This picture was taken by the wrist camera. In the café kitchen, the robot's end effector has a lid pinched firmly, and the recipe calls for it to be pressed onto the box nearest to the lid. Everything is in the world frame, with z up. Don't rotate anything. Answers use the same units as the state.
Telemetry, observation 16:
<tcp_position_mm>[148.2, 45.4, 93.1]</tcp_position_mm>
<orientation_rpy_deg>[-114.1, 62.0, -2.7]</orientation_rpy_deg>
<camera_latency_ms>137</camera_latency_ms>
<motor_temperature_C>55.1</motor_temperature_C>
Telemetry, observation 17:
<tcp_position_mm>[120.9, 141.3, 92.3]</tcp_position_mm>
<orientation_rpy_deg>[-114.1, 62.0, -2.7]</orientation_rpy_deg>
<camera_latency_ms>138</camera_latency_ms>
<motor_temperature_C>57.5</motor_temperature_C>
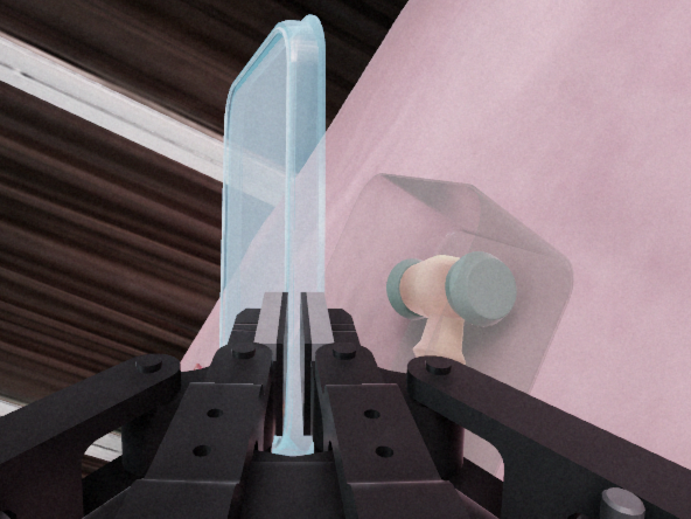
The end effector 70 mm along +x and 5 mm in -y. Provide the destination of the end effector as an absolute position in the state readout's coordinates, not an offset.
[190.9, 136.3, 92.3]
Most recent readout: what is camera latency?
138 ms
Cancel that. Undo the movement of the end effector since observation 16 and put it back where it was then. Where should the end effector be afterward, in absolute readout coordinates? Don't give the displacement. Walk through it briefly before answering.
Now at [120.9, 141.3, 92.3]
Move by [27.3, -95.9, 0.8]
x: 120.9 + 27.3 = 148.2
y: 141.3 - 95.9 = 45.4
z: 92.3 + 0.8 = 93.1
=> [148.2, 45.4, 93.1]
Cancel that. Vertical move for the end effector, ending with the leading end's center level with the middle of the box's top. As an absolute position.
[120.9, 141.3, 48.2]
